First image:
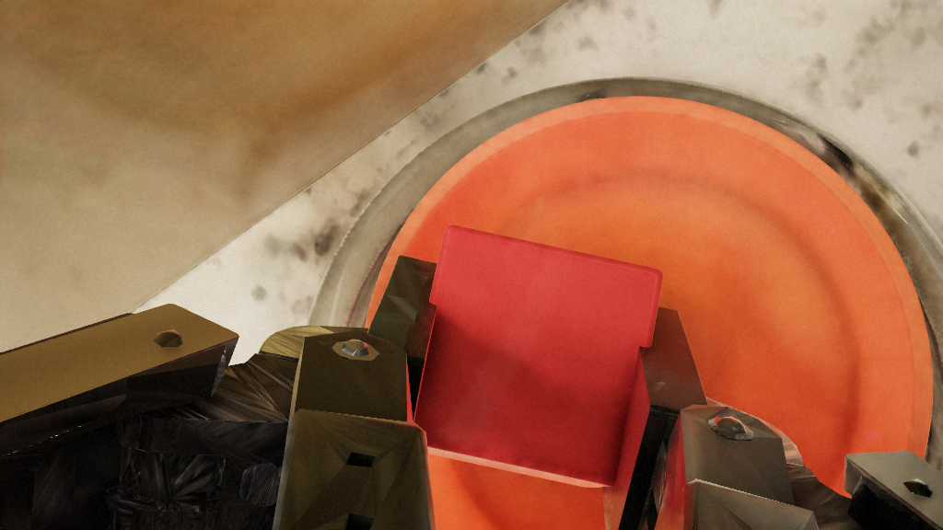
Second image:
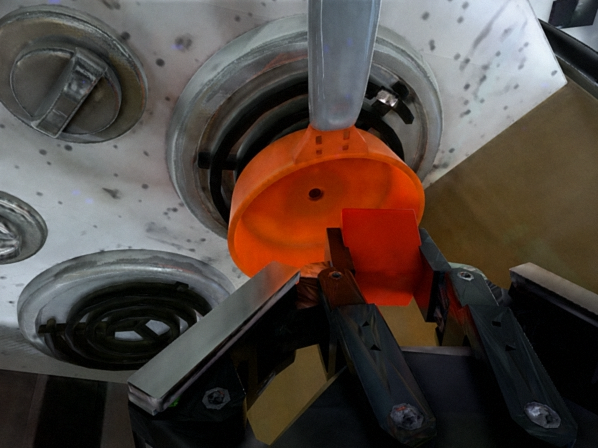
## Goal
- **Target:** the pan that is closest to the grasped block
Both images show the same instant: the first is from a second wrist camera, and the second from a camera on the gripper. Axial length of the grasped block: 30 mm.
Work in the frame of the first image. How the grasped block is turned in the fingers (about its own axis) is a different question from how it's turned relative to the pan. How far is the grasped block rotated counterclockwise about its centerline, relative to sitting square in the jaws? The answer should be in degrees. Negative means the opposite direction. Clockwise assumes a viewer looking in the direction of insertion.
0
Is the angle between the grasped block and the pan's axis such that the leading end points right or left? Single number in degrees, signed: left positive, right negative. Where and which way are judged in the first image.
13
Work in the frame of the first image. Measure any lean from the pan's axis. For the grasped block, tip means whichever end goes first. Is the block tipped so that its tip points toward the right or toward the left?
Its tip points toward the left.
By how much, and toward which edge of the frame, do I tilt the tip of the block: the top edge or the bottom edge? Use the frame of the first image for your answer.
3° toward the top edge
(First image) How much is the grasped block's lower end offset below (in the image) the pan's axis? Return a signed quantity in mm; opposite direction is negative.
1
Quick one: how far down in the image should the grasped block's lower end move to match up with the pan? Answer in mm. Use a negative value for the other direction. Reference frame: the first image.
-1
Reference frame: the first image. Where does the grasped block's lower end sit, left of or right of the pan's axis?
left
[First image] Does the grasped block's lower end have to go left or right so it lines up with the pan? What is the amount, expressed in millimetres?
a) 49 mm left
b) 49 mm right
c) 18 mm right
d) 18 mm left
c
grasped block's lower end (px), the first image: [514, 375]
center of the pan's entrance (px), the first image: [632, 369]
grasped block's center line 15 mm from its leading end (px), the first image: [523, 365]
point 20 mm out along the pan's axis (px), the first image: [627, 362]
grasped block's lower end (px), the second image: [372, 228]
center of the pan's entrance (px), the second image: [329, 231]
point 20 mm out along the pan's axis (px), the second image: [341, 267]
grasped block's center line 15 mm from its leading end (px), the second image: [375, 258]
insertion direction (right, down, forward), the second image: [-0.21, -0.73, 0.65]
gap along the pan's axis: 6 mm
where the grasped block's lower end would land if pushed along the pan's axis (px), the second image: [368, 218]
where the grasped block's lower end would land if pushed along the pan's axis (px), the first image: [519, 376]
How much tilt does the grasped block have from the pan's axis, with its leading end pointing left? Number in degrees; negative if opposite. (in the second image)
-14
